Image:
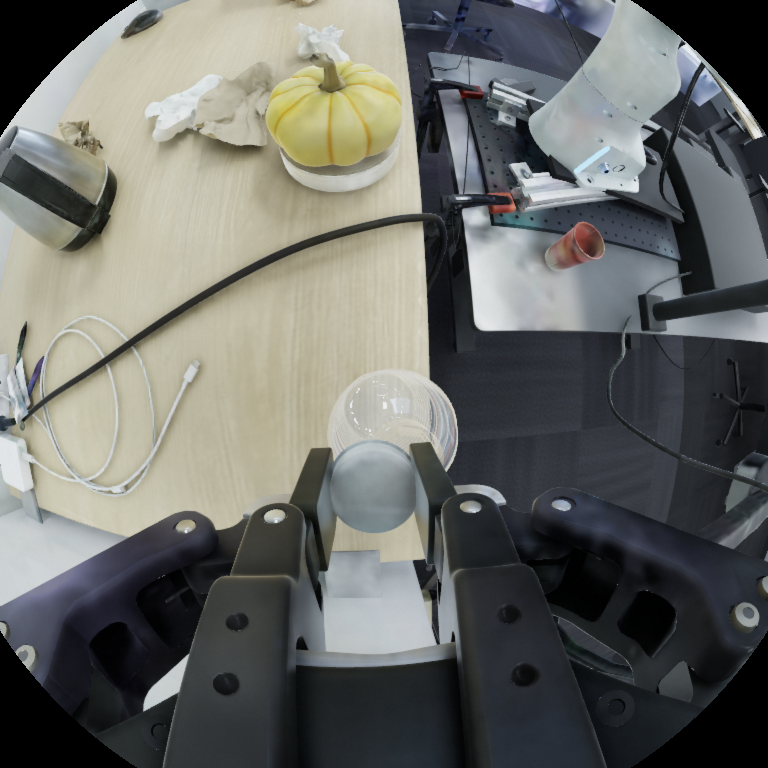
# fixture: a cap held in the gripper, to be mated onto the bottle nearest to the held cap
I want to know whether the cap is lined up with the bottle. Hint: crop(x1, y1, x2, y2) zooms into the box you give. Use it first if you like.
crop(240, 360, 460, 580)
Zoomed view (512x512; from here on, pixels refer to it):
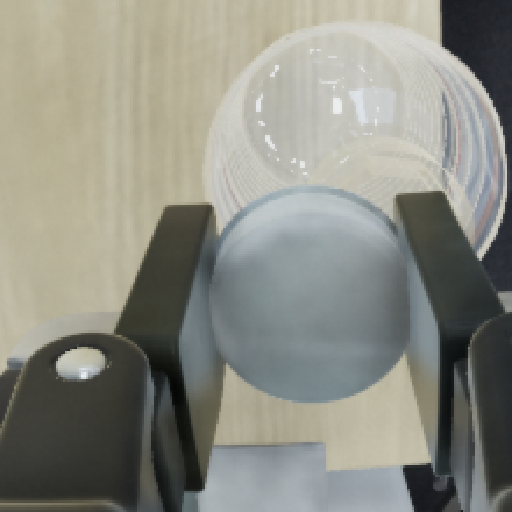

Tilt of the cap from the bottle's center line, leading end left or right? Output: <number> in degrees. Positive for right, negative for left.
1

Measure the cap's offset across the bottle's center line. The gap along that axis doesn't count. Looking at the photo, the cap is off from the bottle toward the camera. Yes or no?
No

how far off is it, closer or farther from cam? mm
farther, 2.4 mm
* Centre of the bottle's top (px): (390, 237)
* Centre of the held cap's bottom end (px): (310, 283)
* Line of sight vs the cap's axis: 20 degrees
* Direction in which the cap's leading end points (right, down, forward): [-0.05, -0.05, 1.00]
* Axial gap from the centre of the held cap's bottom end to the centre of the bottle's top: 2.5 mm
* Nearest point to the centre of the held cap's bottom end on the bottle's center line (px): (393, 241)
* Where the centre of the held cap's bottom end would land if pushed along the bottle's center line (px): (310, 277)
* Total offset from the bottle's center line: 13.0 mm
